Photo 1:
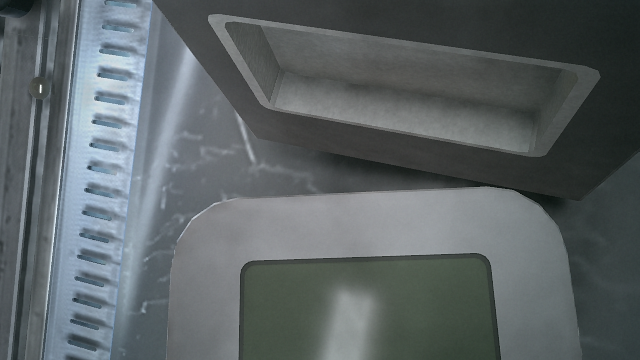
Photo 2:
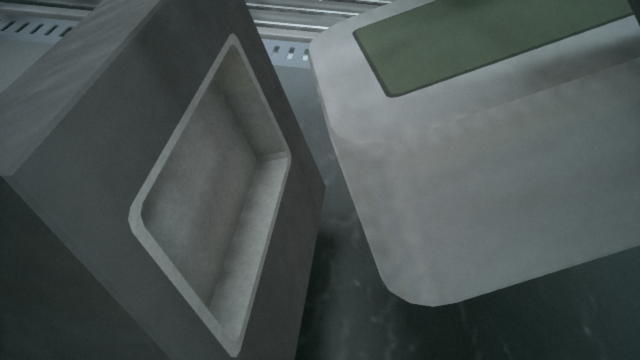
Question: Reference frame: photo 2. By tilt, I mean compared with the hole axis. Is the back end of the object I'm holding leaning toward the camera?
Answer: No.
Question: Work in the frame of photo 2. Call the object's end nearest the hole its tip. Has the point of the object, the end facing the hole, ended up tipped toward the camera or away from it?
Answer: Toward the camera
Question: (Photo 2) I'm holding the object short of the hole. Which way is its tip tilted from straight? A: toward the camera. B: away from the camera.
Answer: A
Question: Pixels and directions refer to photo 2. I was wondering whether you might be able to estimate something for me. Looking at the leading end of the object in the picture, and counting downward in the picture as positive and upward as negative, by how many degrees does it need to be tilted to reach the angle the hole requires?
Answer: -8°
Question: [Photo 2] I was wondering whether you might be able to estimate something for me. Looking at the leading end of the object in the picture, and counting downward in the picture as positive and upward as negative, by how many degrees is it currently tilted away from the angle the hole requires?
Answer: +8°
